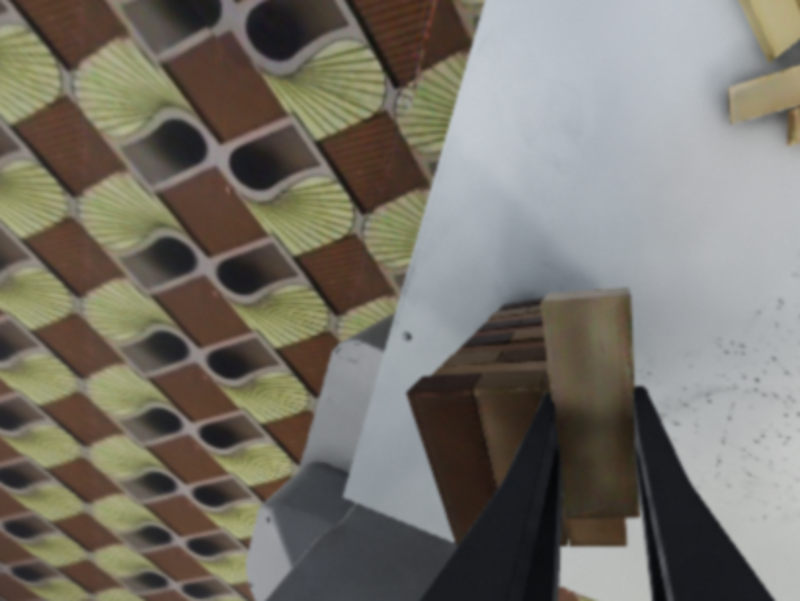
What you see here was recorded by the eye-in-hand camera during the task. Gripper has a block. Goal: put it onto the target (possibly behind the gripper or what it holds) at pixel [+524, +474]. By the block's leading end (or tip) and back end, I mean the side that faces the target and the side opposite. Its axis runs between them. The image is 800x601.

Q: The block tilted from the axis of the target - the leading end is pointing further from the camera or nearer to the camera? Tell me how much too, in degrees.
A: further, 3.8 degrees

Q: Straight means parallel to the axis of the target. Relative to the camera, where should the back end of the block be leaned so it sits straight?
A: Away from the camera

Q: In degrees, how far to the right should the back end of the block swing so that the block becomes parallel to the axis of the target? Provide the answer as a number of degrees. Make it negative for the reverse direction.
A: 1.0

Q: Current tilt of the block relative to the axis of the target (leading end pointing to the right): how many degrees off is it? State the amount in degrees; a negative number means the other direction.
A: 1.0

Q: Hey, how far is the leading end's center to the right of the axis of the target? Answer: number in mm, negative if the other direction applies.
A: 19

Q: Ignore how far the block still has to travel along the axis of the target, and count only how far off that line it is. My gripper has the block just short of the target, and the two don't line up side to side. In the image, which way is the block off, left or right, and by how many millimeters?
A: Right, 19 mm

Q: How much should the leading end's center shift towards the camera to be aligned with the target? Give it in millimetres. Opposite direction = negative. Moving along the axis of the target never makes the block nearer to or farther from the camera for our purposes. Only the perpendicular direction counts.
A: -38

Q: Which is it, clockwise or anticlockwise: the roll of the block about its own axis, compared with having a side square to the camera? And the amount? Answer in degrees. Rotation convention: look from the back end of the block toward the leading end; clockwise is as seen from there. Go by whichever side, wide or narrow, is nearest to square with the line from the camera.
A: anticlockwise, 6.6 degrees

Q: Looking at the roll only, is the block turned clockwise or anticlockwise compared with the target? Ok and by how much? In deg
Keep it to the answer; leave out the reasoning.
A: clockwise, 1.4 degrees

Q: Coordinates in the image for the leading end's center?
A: x=596, y=400

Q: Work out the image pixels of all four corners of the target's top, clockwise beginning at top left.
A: x=470, y=388, x=540, y=383, x=568, y=547, x=511, y=548

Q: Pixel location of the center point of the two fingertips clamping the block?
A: x=595, y=400

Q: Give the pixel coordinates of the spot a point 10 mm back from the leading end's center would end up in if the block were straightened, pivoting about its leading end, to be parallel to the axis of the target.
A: x=595, y=418

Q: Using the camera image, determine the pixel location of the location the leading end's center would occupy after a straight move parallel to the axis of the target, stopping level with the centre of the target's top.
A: x=596, y=391
